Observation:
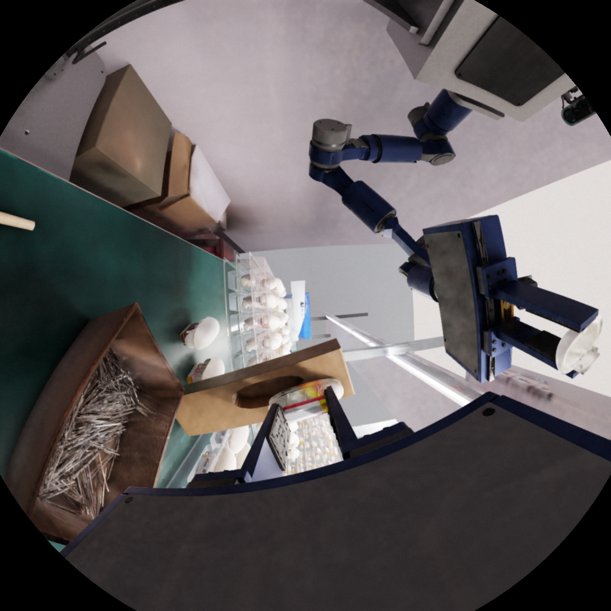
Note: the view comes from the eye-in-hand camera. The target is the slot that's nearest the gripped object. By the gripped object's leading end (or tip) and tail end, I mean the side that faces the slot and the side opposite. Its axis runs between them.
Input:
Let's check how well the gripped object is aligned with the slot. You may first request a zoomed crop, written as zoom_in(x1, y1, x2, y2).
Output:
zoom_in(180, 230, 440, 490)
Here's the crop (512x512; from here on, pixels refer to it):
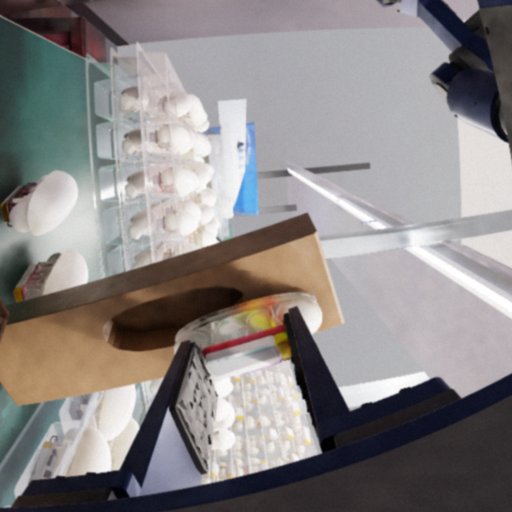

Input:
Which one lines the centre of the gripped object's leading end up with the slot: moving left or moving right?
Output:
left

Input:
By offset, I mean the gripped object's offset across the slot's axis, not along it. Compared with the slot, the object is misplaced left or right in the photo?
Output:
Right

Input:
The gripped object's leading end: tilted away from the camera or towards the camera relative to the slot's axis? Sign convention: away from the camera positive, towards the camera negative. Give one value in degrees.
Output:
-1

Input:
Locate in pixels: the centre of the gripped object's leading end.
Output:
[246, 324]

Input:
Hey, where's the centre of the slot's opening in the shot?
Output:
[173, 320]

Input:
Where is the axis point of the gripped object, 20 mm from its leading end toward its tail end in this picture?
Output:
[249, 356]

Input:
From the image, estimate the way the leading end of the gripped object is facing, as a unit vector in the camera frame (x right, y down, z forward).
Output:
[-0.07, -0.26, 0.96]

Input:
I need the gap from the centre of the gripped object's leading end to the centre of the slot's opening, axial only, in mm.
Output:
3.1 mm

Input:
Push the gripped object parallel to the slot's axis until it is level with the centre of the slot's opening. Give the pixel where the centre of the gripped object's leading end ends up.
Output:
[245, 320]

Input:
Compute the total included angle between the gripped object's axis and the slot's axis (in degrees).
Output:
1 deg
